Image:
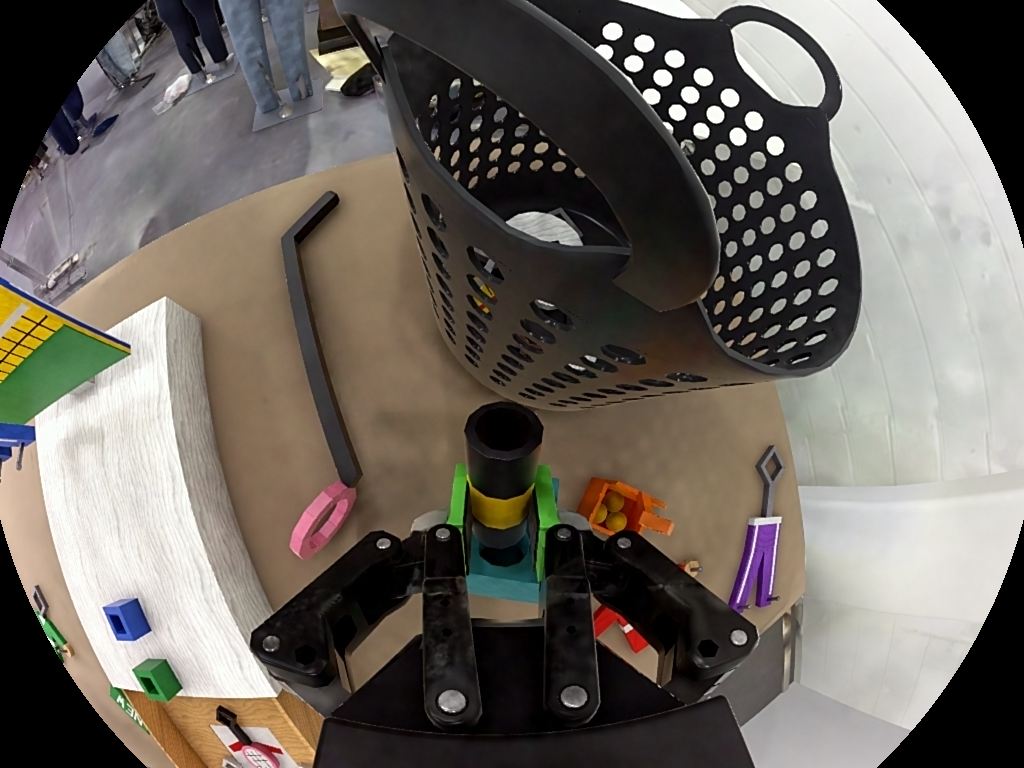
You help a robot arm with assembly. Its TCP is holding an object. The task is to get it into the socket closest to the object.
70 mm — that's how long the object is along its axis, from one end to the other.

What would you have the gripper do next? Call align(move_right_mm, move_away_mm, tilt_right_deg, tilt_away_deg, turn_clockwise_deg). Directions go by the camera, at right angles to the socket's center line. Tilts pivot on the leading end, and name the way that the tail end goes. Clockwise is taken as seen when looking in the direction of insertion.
align(2.5, -3.9, 0, 1, 0)
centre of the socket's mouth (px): [502, 542]
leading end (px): [498, 524]
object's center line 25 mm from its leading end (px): [500, 498]
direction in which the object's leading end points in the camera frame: [-0.05, 0.75, 0.66]
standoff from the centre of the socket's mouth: 0.012 m
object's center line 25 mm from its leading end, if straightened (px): [499, 497]
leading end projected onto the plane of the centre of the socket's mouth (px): [498, 535]
